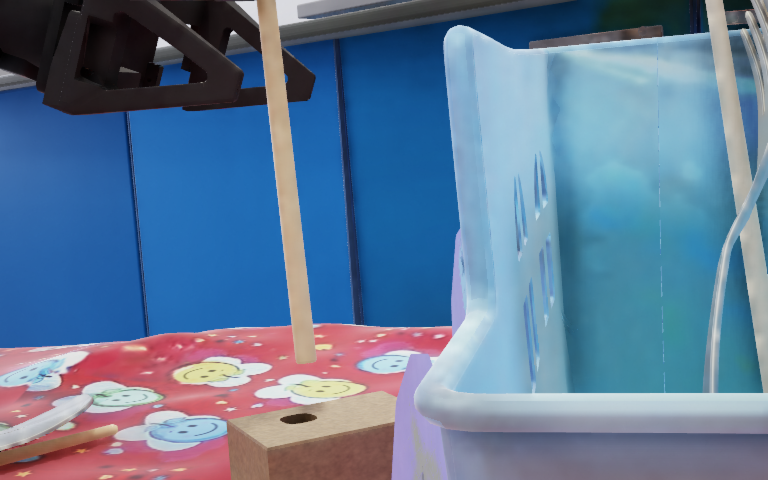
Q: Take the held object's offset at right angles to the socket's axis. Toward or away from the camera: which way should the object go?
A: Toward the camera
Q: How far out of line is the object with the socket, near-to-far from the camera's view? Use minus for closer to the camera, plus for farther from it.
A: +6.2 mm
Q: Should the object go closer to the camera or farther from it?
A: Closer
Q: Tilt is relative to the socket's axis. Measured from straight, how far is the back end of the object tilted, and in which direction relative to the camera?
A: 13°, away from the camera
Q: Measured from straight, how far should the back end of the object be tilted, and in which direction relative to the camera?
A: 13°, toward the camera
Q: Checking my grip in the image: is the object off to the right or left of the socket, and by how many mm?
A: Right, 2.9 mm
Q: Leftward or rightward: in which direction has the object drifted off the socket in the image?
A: Rightward
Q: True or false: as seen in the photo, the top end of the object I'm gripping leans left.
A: True
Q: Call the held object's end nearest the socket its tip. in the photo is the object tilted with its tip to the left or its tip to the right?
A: right
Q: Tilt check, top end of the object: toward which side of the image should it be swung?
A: Right
